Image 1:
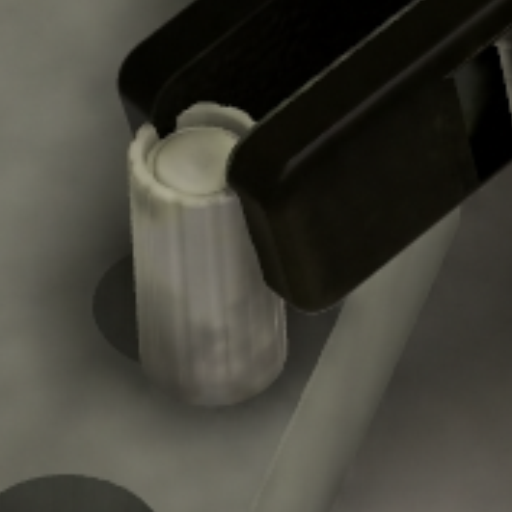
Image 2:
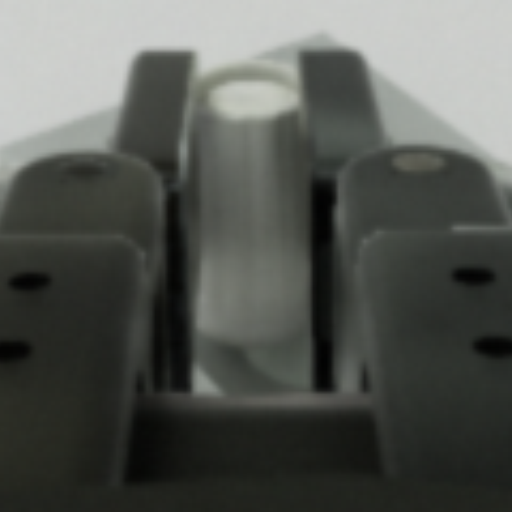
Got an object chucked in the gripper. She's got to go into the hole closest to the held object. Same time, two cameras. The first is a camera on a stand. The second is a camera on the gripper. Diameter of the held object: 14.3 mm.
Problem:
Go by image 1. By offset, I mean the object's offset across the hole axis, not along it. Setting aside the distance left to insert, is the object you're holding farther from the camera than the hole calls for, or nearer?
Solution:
Nearer
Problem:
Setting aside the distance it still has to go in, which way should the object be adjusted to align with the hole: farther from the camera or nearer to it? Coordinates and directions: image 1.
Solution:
Farther
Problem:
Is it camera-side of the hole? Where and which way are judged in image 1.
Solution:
Yes.
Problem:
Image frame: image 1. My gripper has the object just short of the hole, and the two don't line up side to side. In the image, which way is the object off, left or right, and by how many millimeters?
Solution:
Right, 2.7 mm
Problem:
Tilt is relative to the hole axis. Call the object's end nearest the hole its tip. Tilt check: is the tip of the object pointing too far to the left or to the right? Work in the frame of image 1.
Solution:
right
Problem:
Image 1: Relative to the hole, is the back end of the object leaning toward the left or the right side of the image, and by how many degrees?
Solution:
Toward the left side, 4 degrees
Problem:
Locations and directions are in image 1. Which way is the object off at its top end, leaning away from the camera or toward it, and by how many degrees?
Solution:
Toward the camera, 4°
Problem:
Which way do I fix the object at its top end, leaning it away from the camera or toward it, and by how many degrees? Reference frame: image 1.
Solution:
Away from the camera, 4°
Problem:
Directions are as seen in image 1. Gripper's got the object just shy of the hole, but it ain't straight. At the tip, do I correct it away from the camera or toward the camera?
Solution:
Toward
